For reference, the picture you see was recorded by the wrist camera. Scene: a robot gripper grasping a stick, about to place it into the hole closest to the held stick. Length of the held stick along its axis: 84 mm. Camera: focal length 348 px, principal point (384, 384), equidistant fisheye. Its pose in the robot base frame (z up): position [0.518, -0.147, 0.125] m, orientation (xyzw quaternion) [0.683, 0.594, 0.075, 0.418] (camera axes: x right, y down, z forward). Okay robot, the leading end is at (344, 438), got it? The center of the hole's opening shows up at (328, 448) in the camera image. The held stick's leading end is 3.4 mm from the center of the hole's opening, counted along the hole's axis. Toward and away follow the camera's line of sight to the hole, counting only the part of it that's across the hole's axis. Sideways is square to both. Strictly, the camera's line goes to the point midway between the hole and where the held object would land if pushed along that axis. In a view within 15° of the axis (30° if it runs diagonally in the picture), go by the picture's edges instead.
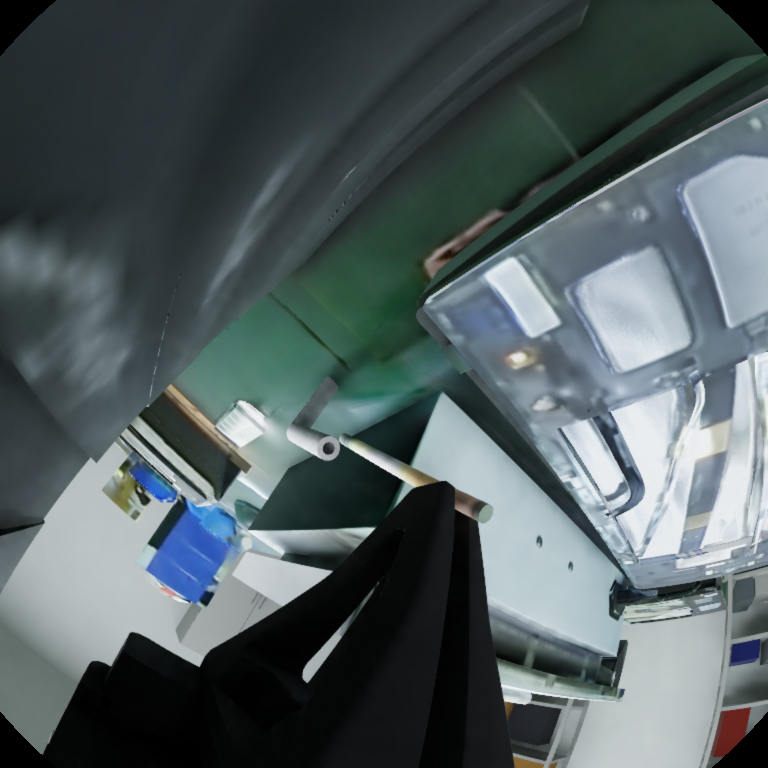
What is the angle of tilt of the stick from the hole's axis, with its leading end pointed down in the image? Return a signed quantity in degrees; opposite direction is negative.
-4

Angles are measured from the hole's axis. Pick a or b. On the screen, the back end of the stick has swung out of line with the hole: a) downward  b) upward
a

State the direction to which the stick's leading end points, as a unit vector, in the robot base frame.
[0.34, -0.84, -0.42]

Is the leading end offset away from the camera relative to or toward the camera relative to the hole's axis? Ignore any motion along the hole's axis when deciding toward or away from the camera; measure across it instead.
Away

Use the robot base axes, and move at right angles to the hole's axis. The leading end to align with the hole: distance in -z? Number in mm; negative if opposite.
-6.7

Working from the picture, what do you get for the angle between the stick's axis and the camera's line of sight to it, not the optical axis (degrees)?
26

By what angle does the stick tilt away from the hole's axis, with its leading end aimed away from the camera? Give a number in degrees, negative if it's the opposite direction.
1

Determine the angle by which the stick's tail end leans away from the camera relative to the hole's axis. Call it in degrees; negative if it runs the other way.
-1

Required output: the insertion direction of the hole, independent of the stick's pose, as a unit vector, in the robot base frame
[0.36, -0.87, -0.35]

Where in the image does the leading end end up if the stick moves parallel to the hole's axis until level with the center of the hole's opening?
(340, 437)

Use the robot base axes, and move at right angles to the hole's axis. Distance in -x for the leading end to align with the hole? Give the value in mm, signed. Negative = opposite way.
-0.1

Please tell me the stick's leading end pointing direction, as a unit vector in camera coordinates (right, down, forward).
[-0.48, -0.07, 0.88]
